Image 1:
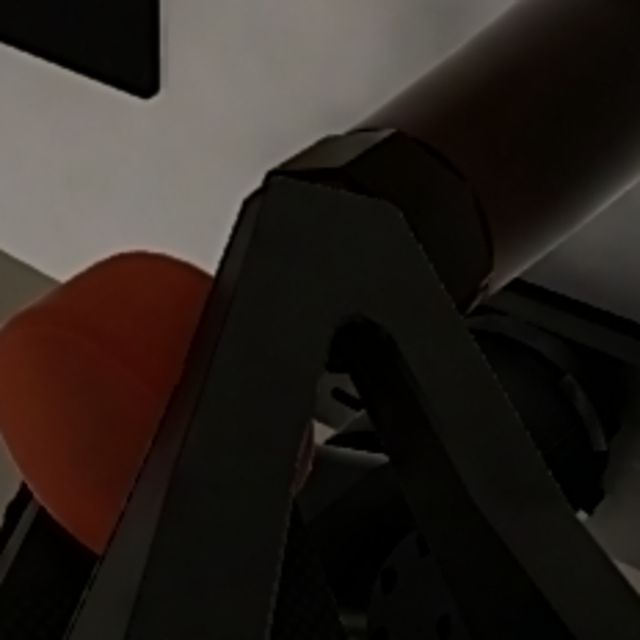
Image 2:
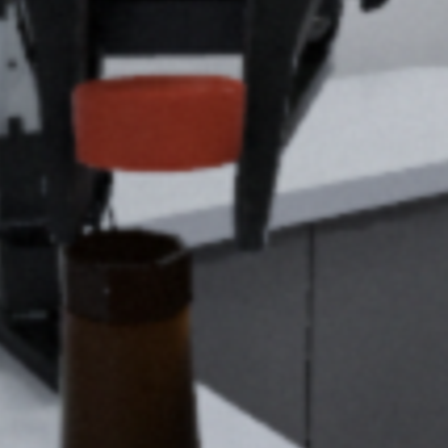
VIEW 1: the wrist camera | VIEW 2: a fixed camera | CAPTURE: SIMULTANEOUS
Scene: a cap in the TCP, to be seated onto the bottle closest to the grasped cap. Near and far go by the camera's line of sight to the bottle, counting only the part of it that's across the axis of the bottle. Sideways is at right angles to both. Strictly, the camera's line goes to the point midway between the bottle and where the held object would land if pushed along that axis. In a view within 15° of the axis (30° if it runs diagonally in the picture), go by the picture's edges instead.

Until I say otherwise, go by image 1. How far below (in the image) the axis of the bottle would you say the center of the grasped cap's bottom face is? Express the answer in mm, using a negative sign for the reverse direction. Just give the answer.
0.5
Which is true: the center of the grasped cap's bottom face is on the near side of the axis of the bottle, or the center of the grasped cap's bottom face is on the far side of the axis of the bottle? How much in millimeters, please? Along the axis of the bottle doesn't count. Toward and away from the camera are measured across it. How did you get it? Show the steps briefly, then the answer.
Image 1: leading end at (194, 380), bottle at (334, 274)
Image 2: leading end at (157, 157), bottle at (122, 246)
Let g be the gap along the axis, d the offset away from image 1's camera, and s the offset downward in image 1
s ≈ 0.5 mm
In image 1 it looks 17.1 mm out along the axis: 0.72 g + 0.69 d = 17.1
In image 2 it looks 6.7 mm across the axis (right is positive): 0.99 d + 0.14 s = 6.7
Solving: g = 17.3 mm, d = 6.7 mm
=> far side, 6.7 mm
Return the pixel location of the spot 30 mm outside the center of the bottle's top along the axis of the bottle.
(131, 416)
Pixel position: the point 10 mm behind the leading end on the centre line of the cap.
(124, 432)
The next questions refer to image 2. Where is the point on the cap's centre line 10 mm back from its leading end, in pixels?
(156, 104)
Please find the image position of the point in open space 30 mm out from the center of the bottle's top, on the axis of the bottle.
(117, 90)
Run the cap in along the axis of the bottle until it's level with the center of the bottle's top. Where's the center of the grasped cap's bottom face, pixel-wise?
(159, 246)
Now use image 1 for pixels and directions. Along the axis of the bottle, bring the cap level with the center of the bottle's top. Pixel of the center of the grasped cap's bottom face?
(301, 304)
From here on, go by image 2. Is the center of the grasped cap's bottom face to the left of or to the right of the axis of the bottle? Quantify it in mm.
right, 6.8 mm
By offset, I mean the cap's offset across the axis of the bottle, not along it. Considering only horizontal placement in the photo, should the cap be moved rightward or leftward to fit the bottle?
It should be moved leftward.
